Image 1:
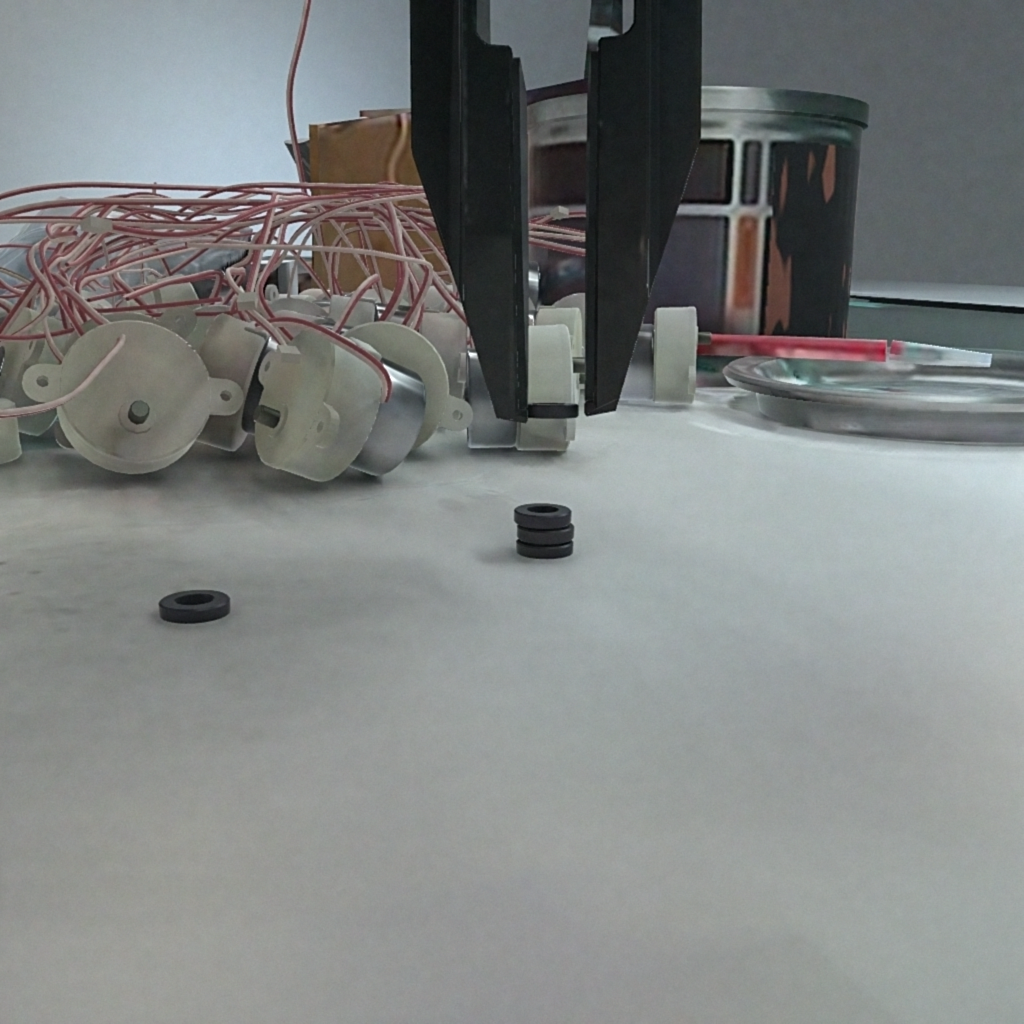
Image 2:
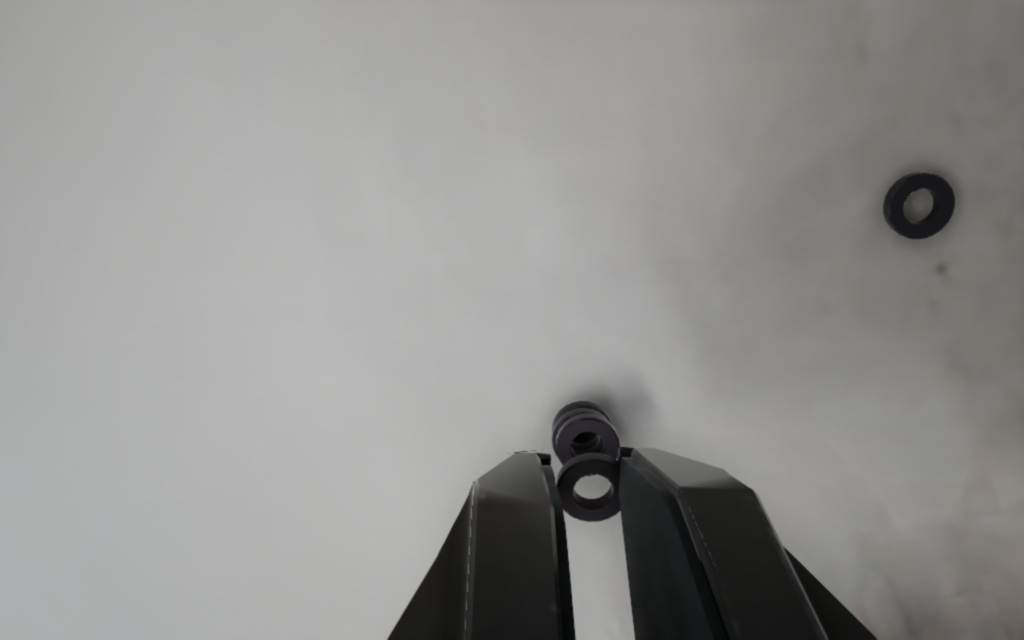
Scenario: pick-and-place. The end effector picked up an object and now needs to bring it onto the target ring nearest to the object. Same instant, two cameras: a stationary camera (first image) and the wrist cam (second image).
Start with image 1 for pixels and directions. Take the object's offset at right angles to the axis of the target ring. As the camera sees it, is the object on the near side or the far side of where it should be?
the near side

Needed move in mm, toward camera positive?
-2 mm

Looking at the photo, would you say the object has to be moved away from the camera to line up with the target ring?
Yes

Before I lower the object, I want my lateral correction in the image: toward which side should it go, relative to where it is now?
The left.

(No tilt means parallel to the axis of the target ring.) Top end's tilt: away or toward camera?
away
